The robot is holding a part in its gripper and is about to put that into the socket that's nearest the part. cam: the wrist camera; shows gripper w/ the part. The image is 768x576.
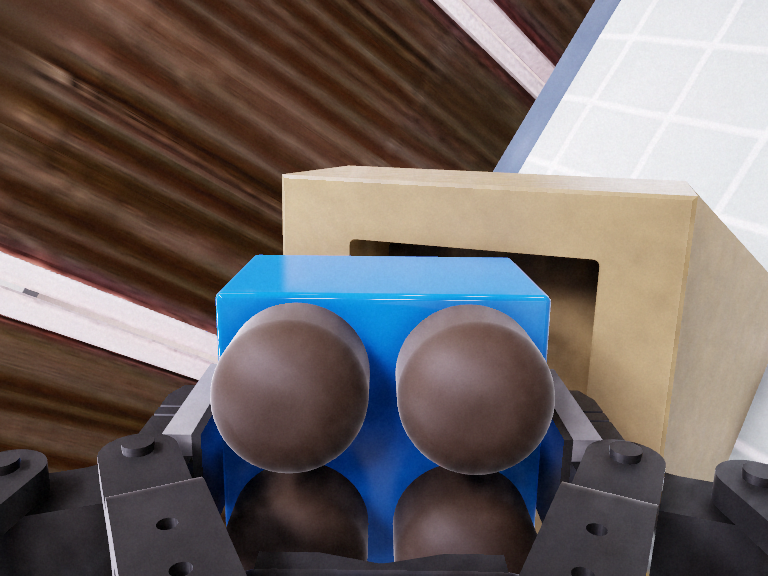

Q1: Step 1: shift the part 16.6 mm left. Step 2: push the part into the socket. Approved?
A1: Not yet. That move goes the wrong way. Tilt the part's rear end 21° left, pivoting on its leading end. Shift the part 16.6 mm right. Then slide it straight in.
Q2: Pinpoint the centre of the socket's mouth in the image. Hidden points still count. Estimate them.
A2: (460, 368)
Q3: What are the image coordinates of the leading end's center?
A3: (381, 378)
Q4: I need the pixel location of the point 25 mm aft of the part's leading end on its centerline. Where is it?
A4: (381, 420)
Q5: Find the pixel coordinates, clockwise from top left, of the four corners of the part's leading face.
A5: (252, 254), (512, 257), (499, 491), (260, 489)
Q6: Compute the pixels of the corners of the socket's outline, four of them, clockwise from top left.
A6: (349, 238), (600, 260), (575, 503), (347, 456)
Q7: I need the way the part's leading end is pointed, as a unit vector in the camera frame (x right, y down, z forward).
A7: [-0.01, -0.23, 0.97]
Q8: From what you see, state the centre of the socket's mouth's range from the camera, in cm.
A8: 17.6 cm
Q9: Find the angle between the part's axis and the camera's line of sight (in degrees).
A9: 21
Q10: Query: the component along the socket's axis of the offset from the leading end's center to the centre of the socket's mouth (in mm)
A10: 13.9
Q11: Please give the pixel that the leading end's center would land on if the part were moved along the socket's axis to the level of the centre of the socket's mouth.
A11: (399, 360)
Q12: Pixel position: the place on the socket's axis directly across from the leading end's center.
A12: (446, 387)
